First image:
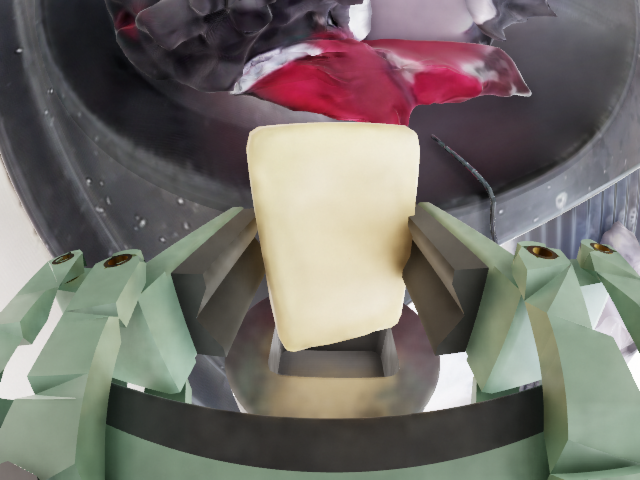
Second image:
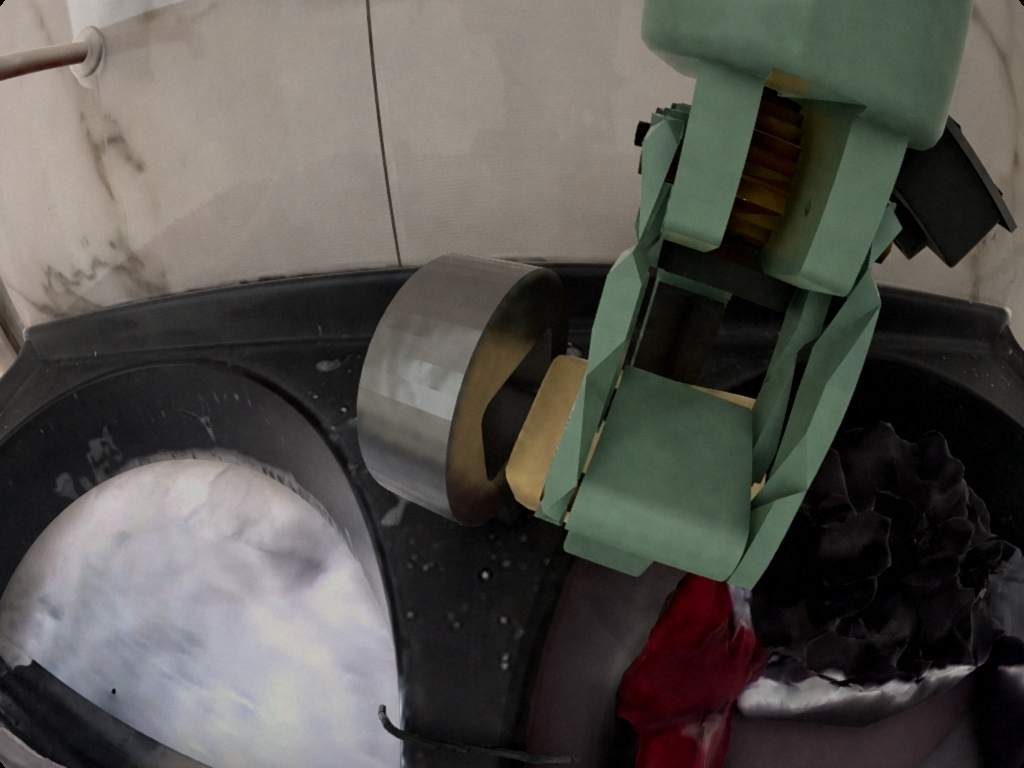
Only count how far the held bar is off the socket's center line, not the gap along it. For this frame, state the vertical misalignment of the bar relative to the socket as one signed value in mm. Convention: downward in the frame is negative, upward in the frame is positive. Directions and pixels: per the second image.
-6.8 mm

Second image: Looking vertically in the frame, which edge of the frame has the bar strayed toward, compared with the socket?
The bottom edge

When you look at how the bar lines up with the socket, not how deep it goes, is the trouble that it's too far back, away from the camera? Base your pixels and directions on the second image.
Yes

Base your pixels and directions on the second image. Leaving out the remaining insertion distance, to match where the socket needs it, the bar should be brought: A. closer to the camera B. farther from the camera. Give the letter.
A

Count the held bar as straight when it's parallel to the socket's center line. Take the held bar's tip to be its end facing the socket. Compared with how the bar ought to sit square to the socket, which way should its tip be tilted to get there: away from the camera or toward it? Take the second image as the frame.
Away from the camera

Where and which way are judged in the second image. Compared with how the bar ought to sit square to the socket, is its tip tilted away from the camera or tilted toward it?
Toward it

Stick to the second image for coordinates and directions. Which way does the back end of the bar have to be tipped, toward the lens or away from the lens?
Toward the lens

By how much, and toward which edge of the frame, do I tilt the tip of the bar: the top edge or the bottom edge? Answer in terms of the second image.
2° toward the top edge

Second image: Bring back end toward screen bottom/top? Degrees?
Toward screen bottom, 2°
